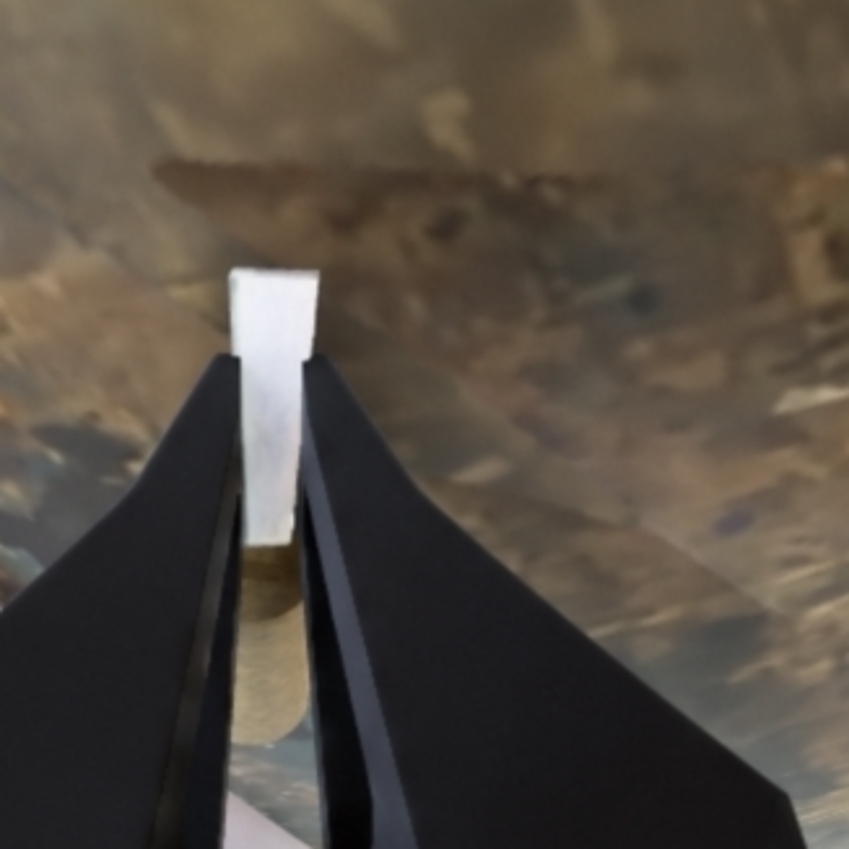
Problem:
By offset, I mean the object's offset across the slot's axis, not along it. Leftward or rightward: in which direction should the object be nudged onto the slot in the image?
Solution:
Leftward

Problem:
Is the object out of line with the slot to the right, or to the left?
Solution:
right

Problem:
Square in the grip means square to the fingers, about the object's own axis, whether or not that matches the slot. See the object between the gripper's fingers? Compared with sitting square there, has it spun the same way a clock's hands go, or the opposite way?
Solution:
It has spun the same way as a clock's hands, by 9°.

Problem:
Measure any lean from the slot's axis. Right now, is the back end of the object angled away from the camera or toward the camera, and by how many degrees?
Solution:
Away from the camera, 12 degrees

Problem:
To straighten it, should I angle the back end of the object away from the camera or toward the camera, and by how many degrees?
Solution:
Toward the camera, 12 degrees
